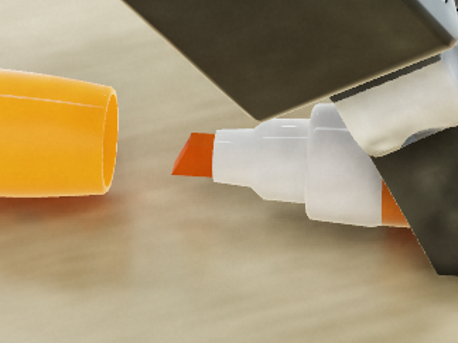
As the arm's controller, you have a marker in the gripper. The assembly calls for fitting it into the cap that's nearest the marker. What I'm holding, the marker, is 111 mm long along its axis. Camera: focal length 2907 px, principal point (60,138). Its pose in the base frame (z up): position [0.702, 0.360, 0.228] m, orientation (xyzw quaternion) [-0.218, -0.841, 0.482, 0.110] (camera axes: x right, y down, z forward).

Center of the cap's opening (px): (109,140)
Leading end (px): (172,159)
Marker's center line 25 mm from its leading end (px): (353,170)
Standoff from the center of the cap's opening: 8.7 mm
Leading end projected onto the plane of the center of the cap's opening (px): (110,155)
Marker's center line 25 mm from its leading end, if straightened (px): (353,171)
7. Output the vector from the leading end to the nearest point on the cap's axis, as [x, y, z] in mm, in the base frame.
[0.3, 0.3, 2.6]
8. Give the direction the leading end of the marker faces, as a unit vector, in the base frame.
[0.79, -0.62, -0.01]
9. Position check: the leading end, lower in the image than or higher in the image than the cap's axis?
Lower
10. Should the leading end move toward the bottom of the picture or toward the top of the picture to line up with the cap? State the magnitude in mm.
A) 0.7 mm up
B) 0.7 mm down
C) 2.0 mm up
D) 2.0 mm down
C
